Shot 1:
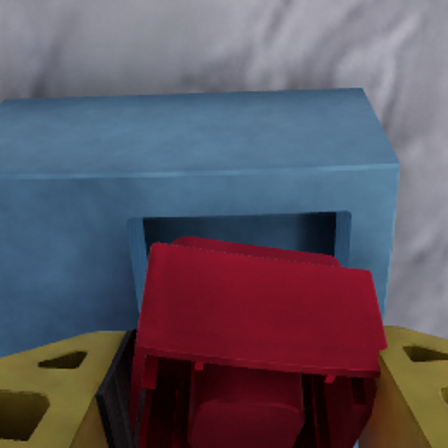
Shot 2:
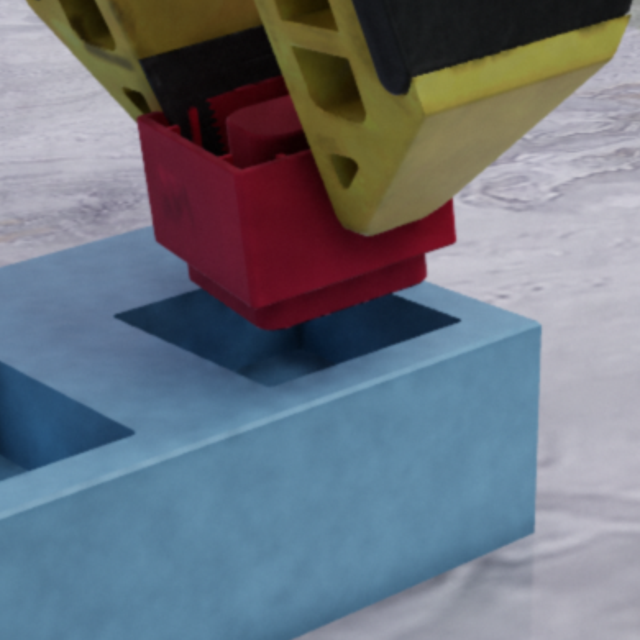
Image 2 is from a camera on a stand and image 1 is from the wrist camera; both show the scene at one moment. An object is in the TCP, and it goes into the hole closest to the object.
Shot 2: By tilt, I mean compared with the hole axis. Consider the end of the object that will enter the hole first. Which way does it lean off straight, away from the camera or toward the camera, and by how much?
Away from the camera, 4°

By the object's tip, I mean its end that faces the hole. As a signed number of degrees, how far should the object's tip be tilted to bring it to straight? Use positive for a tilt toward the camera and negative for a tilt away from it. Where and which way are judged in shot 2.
+4°

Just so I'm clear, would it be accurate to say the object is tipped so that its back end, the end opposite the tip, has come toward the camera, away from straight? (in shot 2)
Yes

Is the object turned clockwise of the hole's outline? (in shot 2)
Yes.

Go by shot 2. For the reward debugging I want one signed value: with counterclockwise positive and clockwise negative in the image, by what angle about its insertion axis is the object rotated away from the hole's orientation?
-12°

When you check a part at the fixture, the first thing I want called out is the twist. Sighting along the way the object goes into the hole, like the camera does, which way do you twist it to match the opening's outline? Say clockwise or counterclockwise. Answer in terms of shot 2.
counterclockwise

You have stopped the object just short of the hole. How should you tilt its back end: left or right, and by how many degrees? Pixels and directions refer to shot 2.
Right, 6°

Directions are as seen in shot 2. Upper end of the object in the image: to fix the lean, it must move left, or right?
right

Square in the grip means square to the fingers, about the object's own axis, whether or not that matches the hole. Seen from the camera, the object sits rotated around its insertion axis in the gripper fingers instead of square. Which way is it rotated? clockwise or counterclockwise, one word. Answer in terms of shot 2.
clockwise

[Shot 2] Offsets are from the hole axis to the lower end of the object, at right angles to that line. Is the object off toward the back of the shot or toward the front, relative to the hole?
Toward the back

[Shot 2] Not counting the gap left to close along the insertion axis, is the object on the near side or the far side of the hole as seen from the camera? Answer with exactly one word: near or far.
far

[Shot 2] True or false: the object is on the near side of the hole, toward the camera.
False

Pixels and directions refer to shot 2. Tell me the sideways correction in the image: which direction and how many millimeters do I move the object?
Left, 3.1 mm

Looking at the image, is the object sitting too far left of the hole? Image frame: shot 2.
No

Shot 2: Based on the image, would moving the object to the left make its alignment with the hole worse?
No
